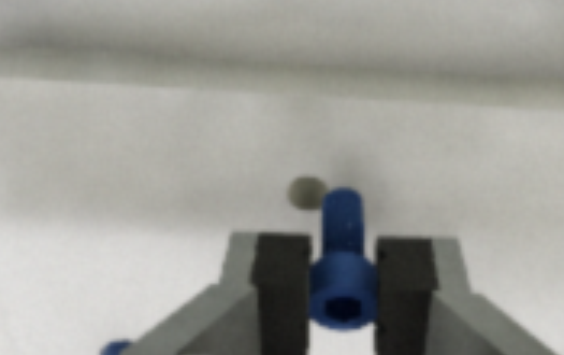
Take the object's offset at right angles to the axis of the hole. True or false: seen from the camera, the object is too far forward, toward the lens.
True
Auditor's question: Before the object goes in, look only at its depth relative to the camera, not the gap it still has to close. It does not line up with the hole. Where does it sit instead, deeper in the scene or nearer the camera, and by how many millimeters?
Nearer the camera, 2.3 mm
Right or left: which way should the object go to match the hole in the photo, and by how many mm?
Left, 7.1 mm
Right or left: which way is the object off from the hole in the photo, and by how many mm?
Right, 7.1 mm
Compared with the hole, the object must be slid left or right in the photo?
Left
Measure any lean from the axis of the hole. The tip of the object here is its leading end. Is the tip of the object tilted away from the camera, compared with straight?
No
